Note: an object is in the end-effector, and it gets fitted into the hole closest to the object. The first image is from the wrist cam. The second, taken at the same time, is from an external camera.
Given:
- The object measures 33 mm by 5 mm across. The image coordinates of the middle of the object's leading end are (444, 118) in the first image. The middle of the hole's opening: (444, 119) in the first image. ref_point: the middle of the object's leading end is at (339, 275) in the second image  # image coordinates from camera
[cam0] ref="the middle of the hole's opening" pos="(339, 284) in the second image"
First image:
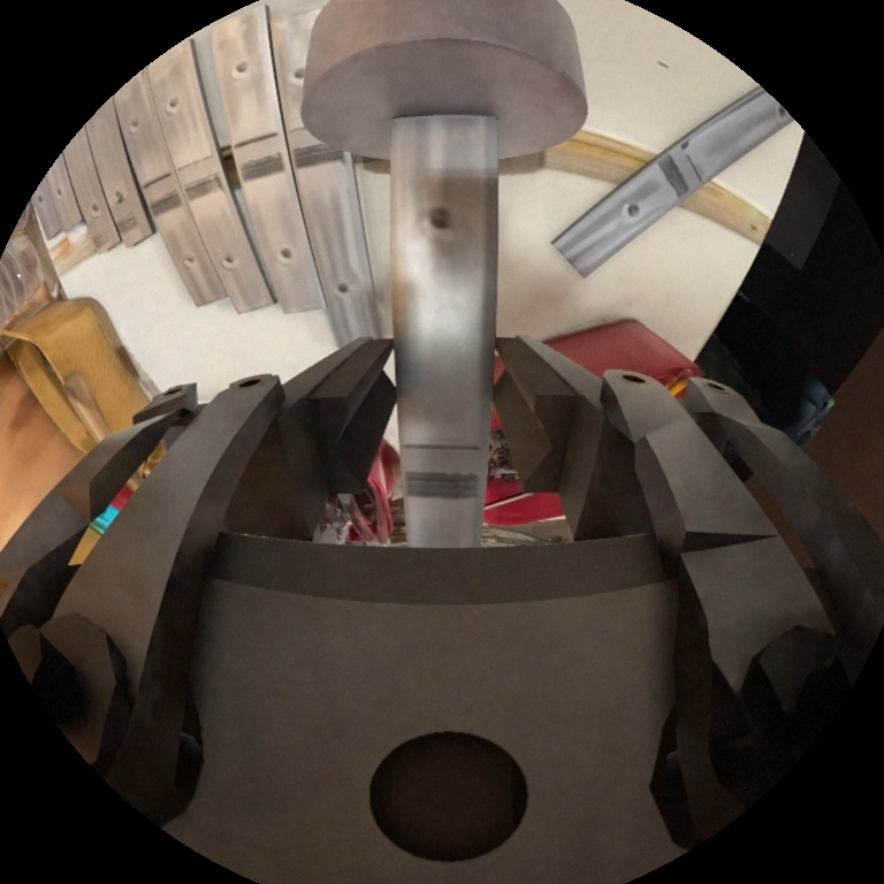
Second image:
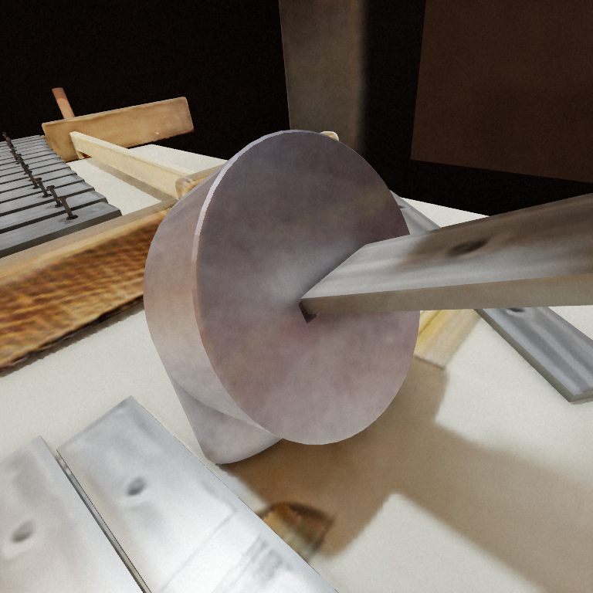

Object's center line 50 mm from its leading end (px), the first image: (444, 257)
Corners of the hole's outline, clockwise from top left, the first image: (389, 117), (499, 117), (496, 125), (392, 125)
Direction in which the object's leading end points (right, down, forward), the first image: [0.00, -0.89, -0.46]
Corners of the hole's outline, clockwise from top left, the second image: (297, 303), (366, 250), (373, 268), (307, 324)
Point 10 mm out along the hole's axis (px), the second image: (366, 280)
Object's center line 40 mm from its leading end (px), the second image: (485, 253)
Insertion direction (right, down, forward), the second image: [-0.63, 0.07, 0.77]
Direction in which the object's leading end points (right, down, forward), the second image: [-0.63, 0.06, 0.77]
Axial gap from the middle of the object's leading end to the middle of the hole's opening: 1.4 mm
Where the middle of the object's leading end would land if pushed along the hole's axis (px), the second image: (336, 276)
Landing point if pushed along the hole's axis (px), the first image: (444, 115)
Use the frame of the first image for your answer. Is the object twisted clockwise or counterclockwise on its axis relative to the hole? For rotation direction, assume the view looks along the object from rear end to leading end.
Counterclockwise
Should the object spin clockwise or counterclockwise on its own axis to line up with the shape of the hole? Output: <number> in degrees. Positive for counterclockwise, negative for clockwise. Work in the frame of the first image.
-3
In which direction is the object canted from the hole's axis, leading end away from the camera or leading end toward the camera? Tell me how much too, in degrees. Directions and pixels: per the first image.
0°
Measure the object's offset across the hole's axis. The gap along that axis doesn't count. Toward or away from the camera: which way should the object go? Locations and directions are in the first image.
Away from the camera
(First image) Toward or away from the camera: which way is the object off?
Toward the camera
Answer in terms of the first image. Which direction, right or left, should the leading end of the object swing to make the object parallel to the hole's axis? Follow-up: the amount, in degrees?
Left, 1°
